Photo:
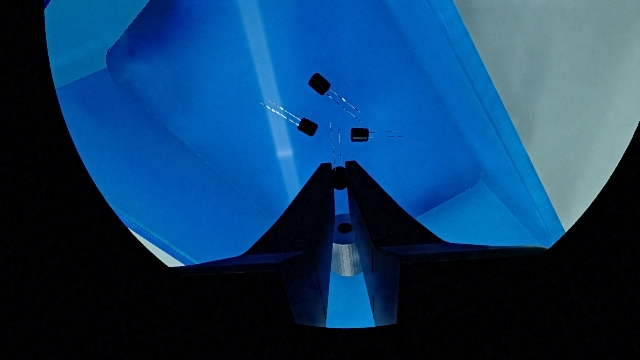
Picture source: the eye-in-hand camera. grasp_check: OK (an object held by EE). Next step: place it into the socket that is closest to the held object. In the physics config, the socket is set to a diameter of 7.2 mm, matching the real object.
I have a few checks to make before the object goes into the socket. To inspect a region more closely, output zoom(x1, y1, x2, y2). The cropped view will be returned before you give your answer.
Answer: zoom(280, 120, 450, 290)
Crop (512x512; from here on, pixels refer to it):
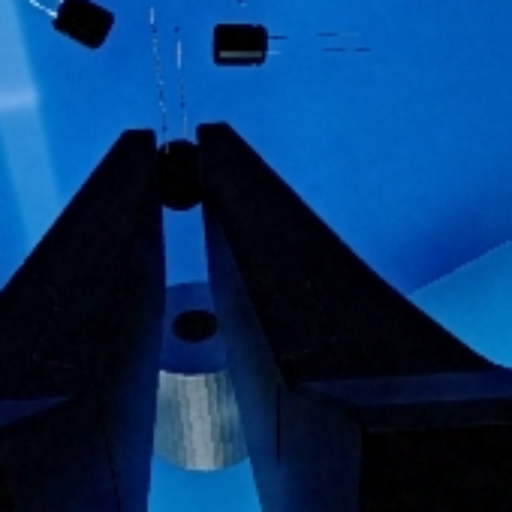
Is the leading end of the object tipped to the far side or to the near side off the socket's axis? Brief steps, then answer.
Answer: If it were straight, the object would be seen about 56° from end-on
It's seen about 52° from end-on
Its back end leans 56 - 52 = 4° to the near side, so its leading end points to the far side
=> far side
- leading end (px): [182, 198]
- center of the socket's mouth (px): [195, 325]
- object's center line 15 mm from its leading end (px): [173, 105]
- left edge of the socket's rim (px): [171, 327]
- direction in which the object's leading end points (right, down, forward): [0.12, 0.79, 0.60]
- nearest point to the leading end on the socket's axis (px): [180, 189]
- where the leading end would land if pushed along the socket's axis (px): [197, 335]
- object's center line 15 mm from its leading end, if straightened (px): [171, 101]
